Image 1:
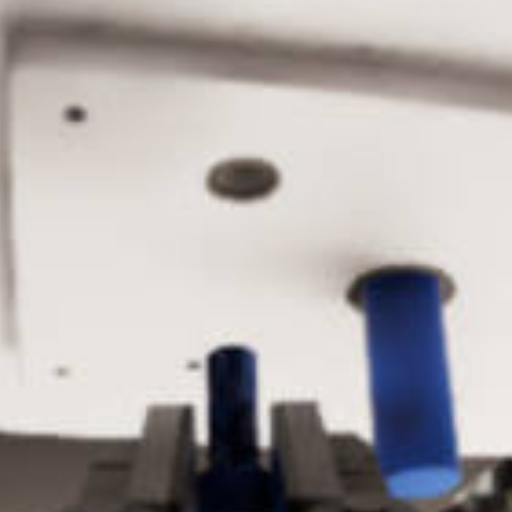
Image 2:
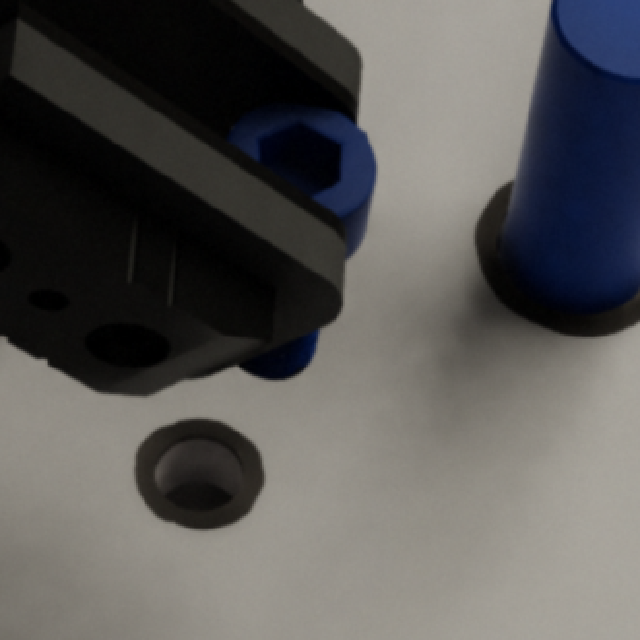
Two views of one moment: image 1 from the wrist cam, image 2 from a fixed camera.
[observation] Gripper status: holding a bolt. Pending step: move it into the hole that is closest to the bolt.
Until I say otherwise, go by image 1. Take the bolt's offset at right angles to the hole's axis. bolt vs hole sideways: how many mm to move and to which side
2.5 mm, right

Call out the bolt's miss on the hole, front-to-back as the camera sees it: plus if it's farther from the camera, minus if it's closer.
+6.1 mm

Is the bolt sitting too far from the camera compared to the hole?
Yes

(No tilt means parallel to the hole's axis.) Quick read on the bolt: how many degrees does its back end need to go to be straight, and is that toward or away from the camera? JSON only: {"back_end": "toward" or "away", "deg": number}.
{"back_end": "toward", "deg": 2.5}
